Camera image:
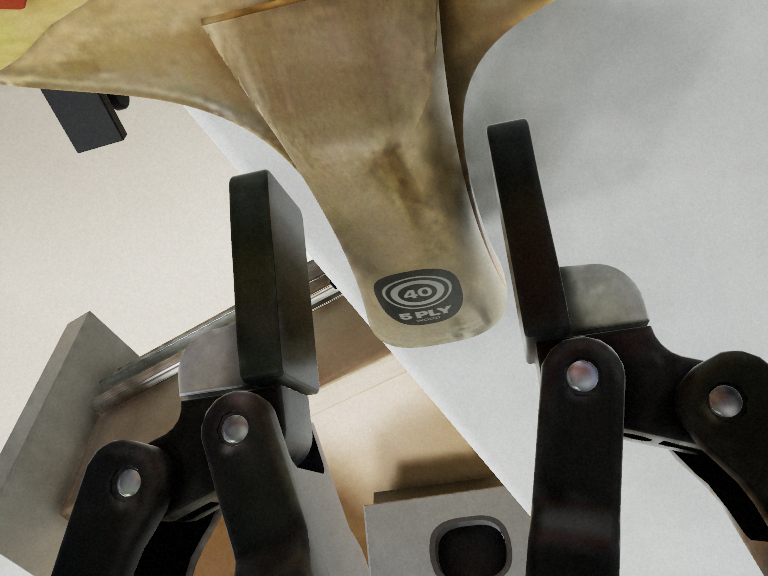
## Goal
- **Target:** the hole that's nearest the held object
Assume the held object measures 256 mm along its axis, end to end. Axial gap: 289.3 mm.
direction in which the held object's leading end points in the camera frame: [0.18, 0.39, 0.90]
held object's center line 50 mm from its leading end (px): (401, 188)
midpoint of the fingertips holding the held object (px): (384, 163)
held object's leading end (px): (435, 296)
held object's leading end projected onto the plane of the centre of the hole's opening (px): (491, 503)
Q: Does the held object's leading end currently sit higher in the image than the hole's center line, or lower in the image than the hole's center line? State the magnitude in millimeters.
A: higher, 24.9 mm
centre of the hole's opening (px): (470, 550)
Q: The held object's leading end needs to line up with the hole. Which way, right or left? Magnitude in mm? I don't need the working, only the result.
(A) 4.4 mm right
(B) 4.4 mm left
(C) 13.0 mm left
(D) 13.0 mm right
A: C
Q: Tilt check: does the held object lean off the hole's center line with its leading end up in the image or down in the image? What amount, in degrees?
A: up, 1.4 degrees
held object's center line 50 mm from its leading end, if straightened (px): (404, 182)
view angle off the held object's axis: 23.8 degrees
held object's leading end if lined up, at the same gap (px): (380, 400)
